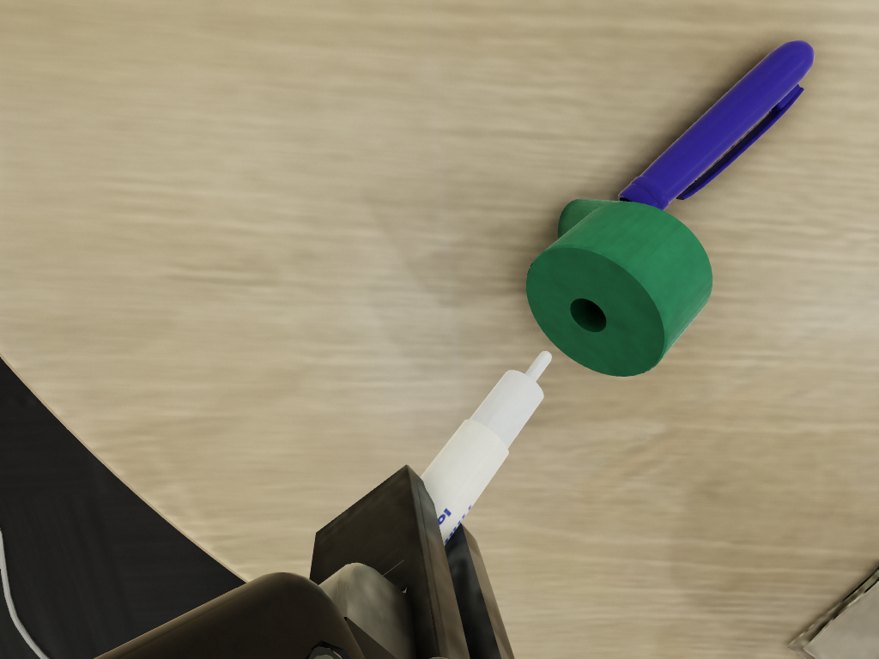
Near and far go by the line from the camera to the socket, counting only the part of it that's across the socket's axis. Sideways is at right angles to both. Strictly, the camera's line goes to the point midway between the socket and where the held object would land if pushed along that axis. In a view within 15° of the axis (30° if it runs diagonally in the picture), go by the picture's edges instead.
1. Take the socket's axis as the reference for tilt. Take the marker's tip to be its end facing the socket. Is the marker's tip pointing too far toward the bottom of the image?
No
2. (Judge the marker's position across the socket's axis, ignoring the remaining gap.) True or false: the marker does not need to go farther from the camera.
False
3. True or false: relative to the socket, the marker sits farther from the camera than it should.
False
